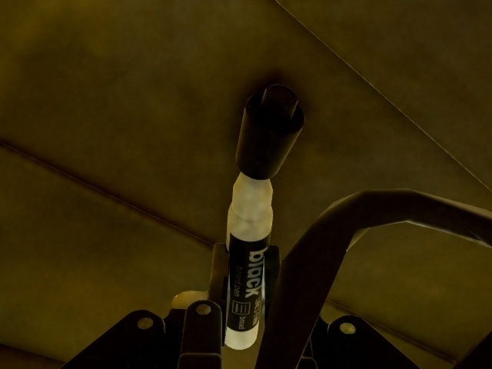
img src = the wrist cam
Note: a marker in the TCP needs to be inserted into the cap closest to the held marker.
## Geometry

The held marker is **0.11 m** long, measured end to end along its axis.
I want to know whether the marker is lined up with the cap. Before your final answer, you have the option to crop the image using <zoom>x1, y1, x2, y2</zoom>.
<zoom>170, 140, 320, 290</zoom>
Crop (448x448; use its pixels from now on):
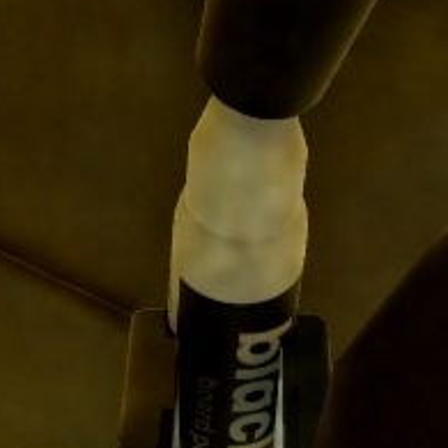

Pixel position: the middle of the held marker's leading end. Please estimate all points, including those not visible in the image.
(254, 85)

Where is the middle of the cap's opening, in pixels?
(260, 69)

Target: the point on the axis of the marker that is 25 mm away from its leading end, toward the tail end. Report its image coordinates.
(239, 234)

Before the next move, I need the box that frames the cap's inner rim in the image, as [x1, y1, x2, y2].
[198, 23, 321, 118]

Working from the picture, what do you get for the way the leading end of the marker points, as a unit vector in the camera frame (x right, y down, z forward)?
[0.06, -0.74, -0.67]

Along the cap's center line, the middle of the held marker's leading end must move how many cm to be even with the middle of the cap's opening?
0.23 cm

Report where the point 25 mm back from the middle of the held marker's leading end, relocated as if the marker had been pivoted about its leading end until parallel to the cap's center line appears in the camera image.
(207, 213)

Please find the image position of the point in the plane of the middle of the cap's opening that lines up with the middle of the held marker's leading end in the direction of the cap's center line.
(259, 72)

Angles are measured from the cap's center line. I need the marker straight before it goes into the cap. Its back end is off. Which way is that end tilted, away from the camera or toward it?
Toward the camera.

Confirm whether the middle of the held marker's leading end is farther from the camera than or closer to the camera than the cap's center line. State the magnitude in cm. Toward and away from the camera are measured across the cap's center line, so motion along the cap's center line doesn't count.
0.05 cm closer

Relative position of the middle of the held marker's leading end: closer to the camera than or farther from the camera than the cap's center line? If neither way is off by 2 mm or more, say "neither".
neither
